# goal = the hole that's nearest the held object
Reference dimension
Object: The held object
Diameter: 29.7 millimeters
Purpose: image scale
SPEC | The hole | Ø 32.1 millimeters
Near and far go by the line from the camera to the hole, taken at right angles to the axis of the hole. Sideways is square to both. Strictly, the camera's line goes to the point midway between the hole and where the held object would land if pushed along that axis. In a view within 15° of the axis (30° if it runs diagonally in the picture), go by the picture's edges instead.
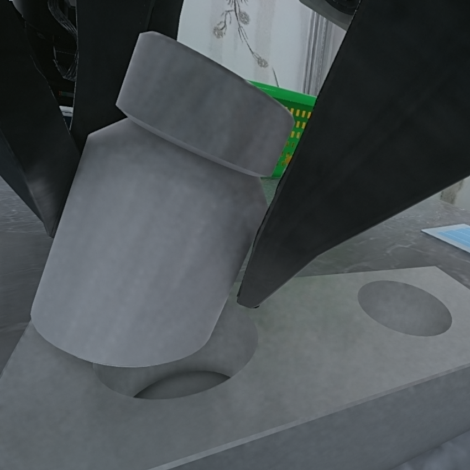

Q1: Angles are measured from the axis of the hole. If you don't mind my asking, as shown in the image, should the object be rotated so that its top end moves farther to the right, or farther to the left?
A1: Its top end should move 18.9° farther to the left.
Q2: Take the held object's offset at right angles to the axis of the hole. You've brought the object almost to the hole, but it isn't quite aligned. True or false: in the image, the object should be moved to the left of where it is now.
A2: False
